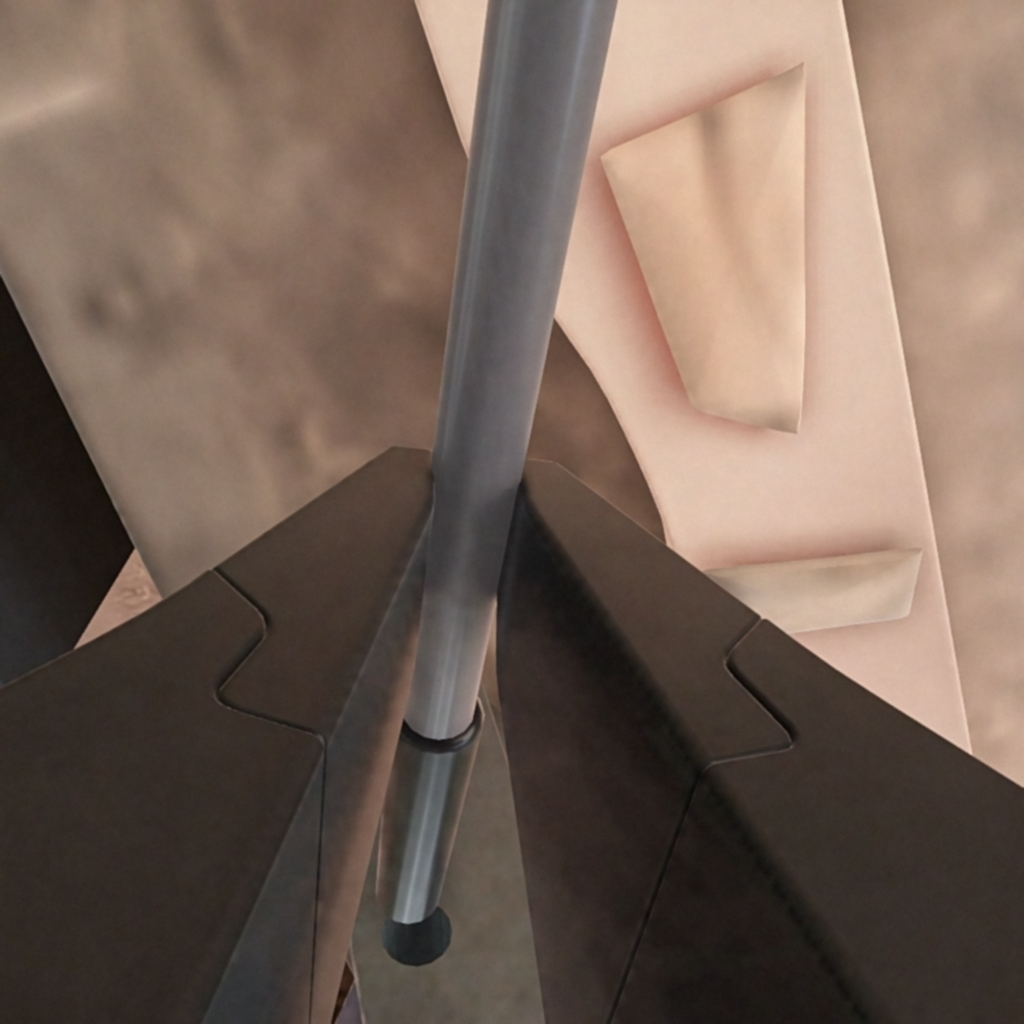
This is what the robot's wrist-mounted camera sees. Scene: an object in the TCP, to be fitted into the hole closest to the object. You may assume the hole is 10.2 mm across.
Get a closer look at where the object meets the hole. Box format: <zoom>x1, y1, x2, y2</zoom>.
<zoom>200, 604, 620, 1024</zoom>
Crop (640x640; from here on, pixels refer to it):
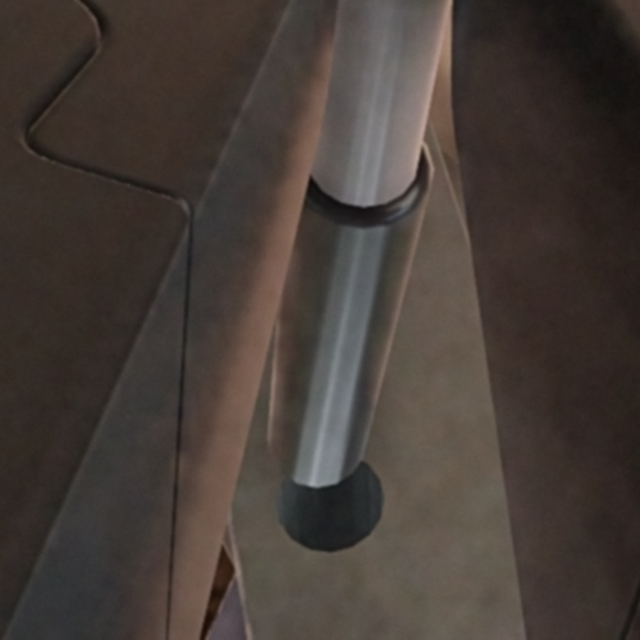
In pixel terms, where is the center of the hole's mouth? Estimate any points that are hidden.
[330, 500]
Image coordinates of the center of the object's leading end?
[315, 447]
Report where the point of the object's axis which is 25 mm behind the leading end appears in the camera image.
[340, 298]
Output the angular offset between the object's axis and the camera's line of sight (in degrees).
26°
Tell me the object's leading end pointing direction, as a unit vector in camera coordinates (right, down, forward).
[-0.14, 0.69, 0.71]
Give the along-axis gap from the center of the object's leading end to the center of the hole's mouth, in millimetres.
20.1 mm
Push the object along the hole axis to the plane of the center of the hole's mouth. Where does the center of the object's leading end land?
[324, 562]
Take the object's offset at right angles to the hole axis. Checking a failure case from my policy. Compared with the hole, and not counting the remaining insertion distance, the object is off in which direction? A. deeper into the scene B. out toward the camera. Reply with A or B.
B
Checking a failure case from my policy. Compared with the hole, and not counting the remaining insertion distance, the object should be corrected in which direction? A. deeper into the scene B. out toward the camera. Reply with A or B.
A
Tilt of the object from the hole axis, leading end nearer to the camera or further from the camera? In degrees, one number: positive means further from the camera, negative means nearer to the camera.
6
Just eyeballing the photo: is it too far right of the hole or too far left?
It's too far left.
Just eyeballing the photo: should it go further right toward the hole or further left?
It should go further right.
